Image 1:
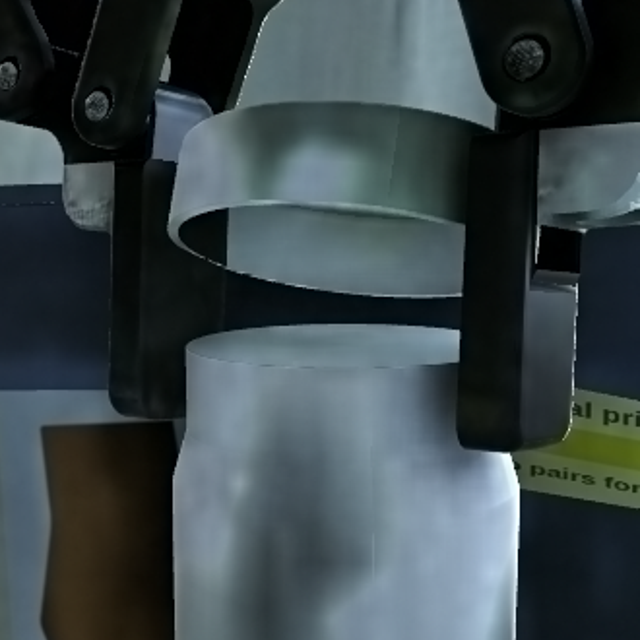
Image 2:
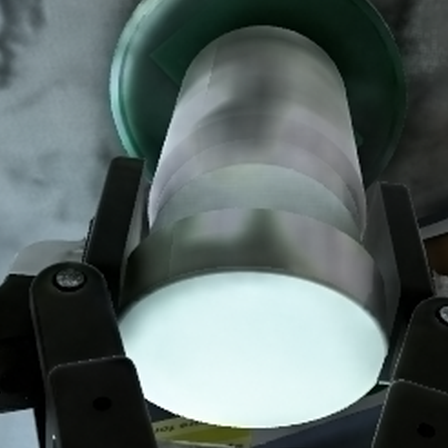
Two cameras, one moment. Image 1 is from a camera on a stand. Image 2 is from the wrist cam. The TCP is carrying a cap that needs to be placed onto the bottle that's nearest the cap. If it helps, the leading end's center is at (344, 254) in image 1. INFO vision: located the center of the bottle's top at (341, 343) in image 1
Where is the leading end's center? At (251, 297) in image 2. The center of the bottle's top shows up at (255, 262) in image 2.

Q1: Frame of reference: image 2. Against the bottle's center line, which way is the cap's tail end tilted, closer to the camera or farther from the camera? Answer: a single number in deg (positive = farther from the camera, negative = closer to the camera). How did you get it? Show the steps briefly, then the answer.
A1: If it were straight, the cap would be seen about 33° from end-on
It's seen about 53° from end-on
Its tail end leans 53 - 33 = 20° farther from the camera, so its leading end points closer to the camera
=> +20
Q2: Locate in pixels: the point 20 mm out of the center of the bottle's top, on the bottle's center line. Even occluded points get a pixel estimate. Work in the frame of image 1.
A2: (342, 199)
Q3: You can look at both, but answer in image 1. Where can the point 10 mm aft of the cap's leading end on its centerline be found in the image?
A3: (354, 185)
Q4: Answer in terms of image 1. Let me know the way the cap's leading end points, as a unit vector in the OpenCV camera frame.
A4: [-0.17, 0.98, -0.11]
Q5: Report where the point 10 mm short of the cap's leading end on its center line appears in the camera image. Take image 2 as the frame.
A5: (250, 342)
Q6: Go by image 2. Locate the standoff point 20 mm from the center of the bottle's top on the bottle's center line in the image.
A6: (252, 319)
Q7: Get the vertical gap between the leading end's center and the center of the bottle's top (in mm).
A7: 12.4 mm
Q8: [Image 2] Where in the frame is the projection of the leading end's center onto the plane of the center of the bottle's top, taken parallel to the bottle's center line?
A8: (253, 263)
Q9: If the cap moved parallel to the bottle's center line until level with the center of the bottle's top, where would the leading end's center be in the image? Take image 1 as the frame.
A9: (343, 343)
